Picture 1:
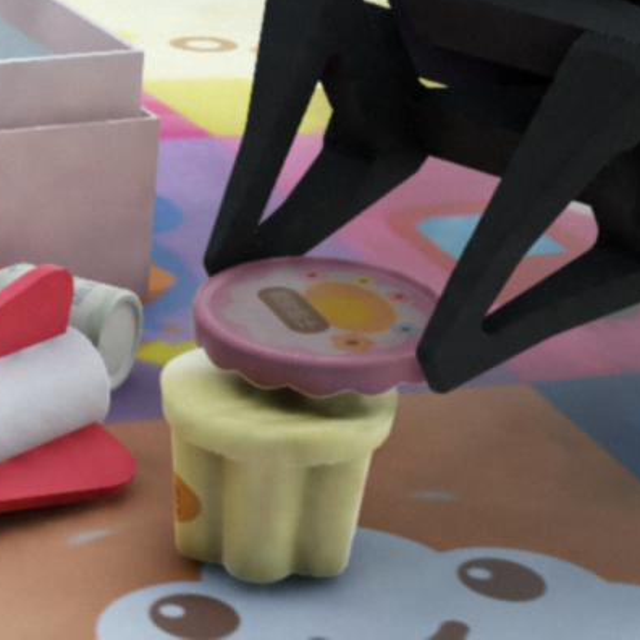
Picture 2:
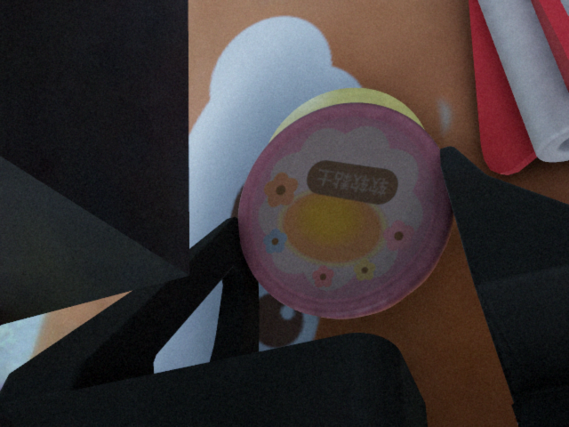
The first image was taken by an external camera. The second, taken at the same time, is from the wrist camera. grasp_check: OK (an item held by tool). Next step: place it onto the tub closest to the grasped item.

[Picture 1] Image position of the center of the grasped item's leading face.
(321,342)

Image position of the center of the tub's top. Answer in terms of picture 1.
(279,386)

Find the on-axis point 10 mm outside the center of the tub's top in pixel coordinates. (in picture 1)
(283,343)

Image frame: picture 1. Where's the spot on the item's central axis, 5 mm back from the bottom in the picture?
(323,321)

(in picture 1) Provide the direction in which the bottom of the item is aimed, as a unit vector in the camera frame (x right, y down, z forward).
[-0.03, 0.92, 0.40]

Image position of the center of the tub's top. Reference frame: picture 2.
(340,171)

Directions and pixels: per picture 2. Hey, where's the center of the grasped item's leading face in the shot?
(346,213)

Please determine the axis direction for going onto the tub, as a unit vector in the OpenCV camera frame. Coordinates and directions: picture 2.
[0.39, 0.25, 0.89]

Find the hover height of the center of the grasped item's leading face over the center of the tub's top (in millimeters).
6.4

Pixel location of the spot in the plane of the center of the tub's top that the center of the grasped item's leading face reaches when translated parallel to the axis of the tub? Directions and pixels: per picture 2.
(353,218)

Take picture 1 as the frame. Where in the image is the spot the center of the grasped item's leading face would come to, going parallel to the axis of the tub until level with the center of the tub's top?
(319,369)

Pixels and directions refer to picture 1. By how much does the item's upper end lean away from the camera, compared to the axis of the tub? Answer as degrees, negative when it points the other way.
-3.4

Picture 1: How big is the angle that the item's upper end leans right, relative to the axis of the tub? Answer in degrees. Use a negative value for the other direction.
-1.3

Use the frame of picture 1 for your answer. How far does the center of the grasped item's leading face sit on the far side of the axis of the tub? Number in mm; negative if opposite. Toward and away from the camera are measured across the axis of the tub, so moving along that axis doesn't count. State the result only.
12.2

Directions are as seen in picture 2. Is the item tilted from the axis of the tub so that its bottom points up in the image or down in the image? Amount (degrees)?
3.2° down

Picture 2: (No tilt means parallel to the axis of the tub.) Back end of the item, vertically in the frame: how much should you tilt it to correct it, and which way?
3.2°, down
